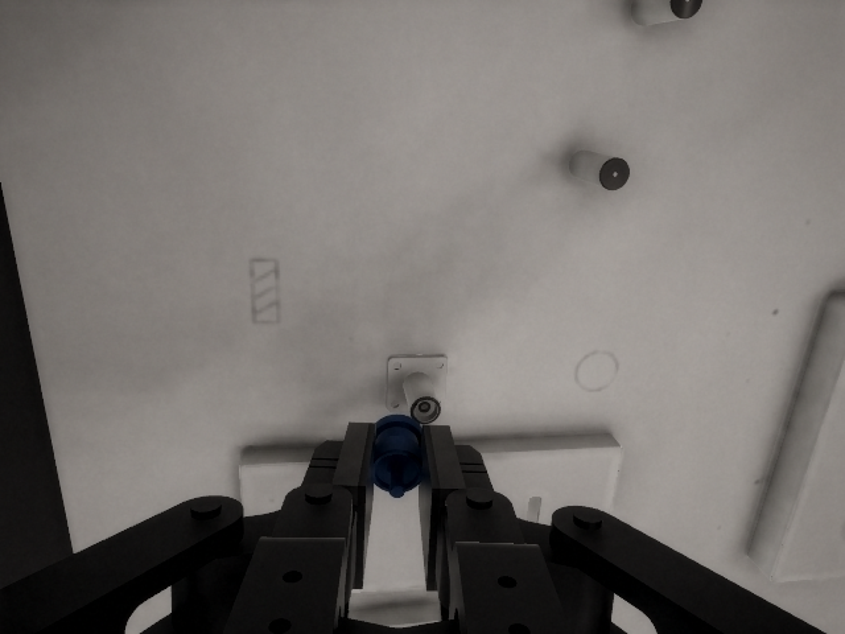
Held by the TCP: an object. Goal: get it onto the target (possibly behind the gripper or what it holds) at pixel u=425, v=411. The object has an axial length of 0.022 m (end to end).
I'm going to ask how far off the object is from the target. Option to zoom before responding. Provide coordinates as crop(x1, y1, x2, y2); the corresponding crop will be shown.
crop(320, 340, 490, 510)
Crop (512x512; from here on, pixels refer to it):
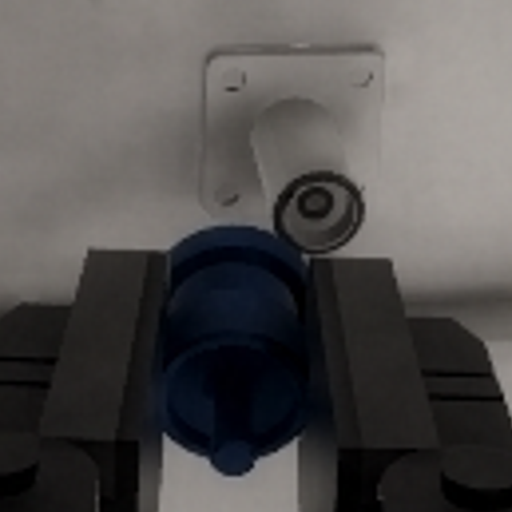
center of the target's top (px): (319, 215)
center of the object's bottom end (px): (233, 289)
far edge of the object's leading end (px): (252, 354)
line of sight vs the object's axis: 35.5°
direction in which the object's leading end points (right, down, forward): [-0.02, -0.41, 0.91]
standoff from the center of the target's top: 1.9 mm
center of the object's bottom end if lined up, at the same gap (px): (323, 226)
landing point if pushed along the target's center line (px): (231, 278)

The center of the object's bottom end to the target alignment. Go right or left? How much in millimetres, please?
9.2 mm right

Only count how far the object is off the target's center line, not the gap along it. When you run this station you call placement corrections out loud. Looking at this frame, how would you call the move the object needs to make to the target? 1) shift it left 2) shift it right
2

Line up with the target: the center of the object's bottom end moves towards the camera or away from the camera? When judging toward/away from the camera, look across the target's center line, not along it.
towards

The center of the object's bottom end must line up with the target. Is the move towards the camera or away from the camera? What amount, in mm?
3.8 mm towards

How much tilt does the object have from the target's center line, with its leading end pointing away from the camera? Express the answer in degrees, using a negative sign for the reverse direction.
-1.1

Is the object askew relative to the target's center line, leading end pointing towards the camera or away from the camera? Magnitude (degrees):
1.1° towards
